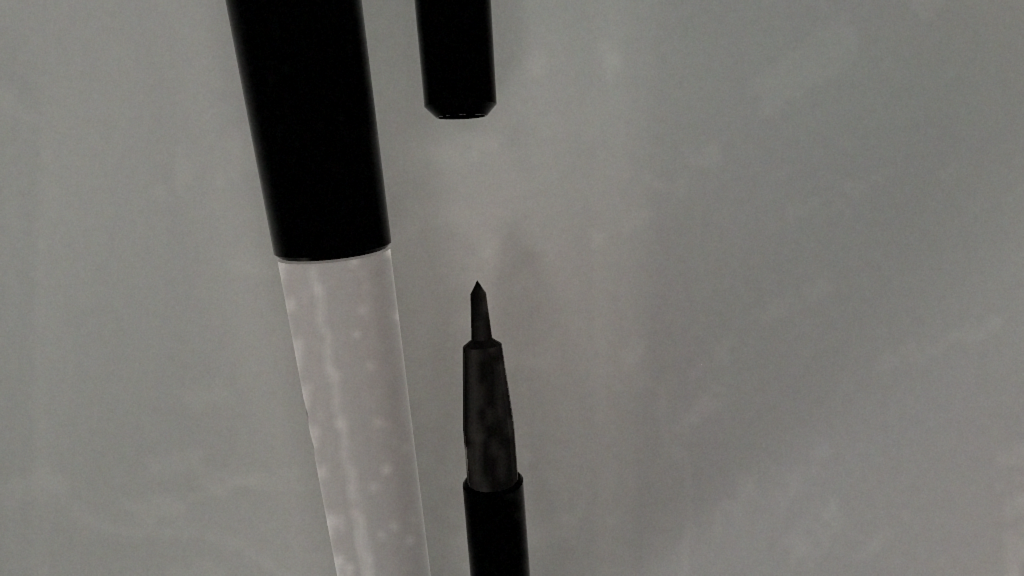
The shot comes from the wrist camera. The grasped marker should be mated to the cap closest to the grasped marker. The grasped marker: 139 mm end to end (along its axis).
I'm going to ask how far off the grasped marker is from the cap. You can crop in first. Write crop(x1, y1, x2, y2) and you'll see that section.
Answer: crop(260, 10, 750, 500)
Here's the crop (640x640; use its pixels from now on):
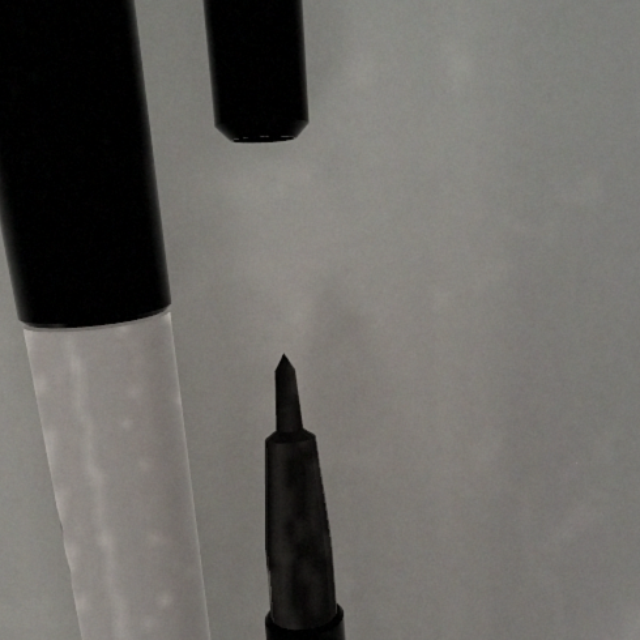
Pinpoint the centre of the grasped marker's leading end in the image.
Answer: (283, 352)
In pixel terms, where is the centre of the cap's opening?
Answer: (263, 139)
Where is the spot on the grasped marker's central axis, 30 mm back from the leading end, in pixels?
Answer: (303, 600)
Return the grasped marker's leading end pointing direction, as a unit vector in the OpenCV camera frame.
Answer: [-0.07, -0.99, -0.09]
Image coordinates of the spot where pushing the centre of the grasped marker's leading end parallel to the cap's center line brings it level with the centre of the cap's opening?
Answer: (268, 137)
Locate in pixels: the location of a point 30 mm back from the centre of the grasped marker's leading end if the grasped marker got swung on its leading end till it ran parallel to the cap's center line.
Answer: (299, 578)
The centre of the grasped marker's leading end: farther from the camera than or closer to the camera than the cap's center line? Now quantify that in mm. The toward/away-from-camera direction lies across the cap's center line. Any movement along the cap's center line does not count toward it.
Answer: Closer, 1.8 mm
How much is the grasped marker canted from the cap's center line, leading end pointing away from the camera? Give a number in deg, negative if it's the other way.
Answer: 10
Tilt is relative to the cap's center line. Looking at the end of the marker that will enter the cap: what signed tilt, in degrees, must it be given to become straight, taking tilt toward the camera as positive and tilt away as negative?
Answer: 10°
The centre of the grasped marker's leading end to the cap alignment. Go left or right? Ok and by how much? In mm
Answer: Left, 0.6 mm
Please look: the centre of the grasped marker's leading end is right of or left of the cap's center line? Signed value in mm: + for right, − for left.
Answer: 0.6
